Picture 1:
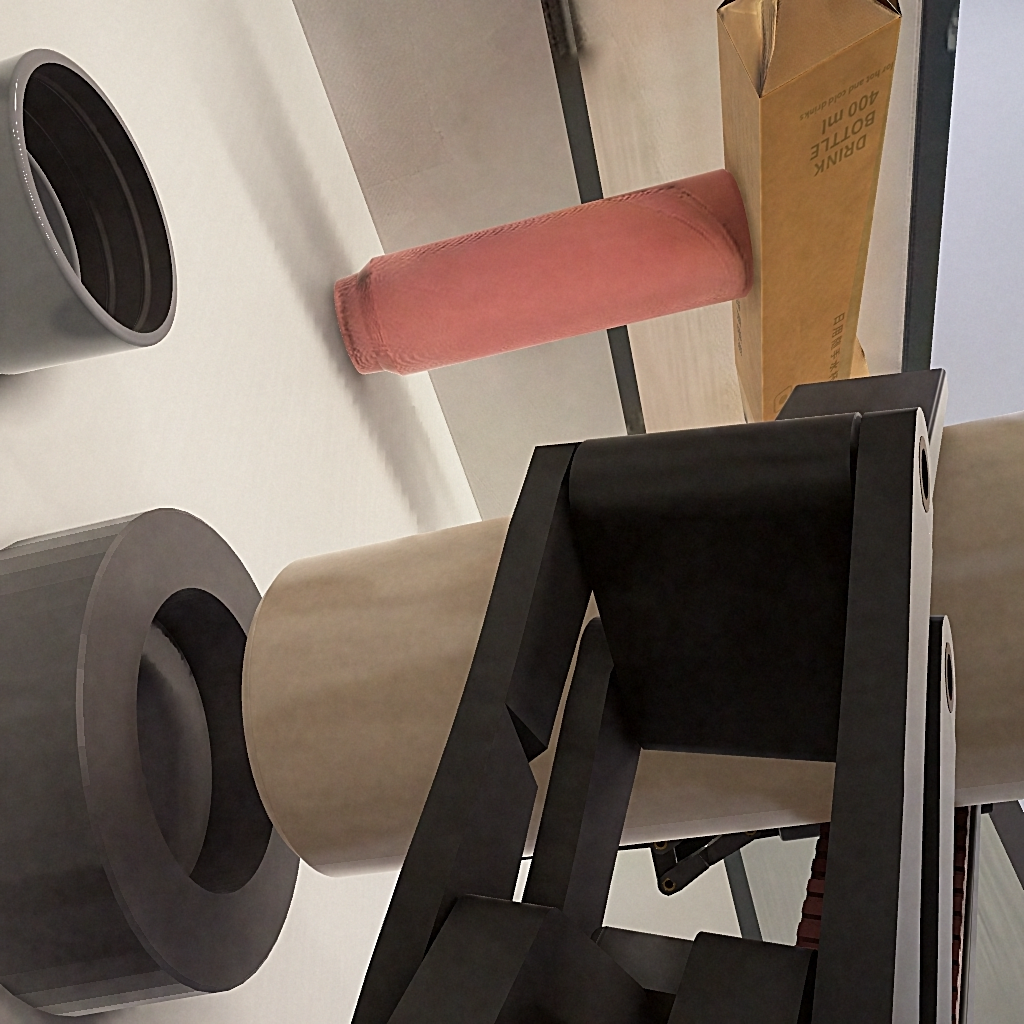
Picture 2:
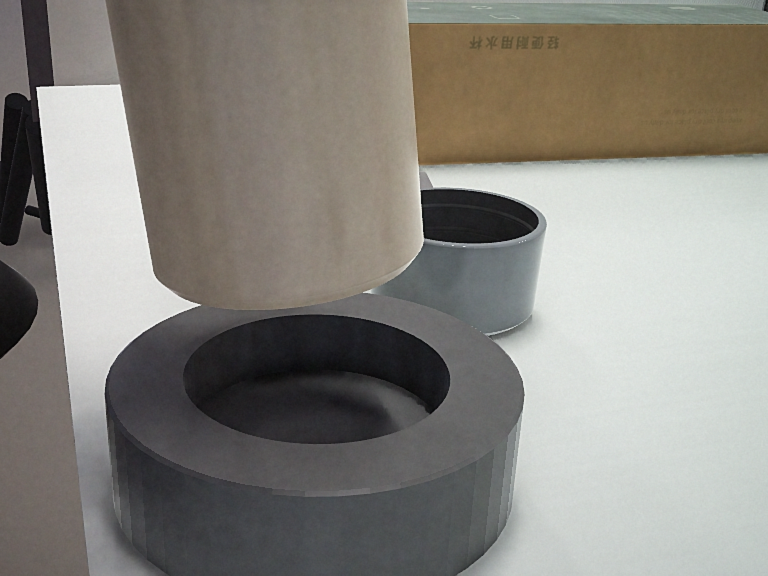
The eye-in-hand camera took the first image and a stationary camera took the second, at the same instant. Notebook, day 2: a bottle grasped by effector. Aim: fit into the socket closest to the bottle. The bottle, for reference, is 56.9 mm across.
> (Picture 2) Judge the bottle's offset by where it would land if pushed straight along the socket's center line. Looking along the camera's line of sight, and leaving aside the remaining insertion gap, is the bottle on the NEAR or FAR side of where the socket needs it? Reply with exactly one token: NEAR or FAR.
FAR

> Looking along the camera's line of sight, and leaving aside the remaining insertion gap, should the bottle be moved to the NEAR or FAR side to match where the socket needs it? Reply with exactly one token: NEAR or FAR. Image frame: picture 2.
NEAR

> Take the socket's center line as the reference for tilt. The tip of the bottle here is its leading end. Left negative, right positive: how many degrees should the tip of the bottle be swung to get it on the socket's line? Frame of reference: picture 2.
-7.0°

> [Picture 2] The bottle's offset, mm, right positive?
-6 mm

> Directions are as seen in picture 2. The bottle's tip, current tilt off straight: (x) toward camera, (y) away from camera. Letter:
x
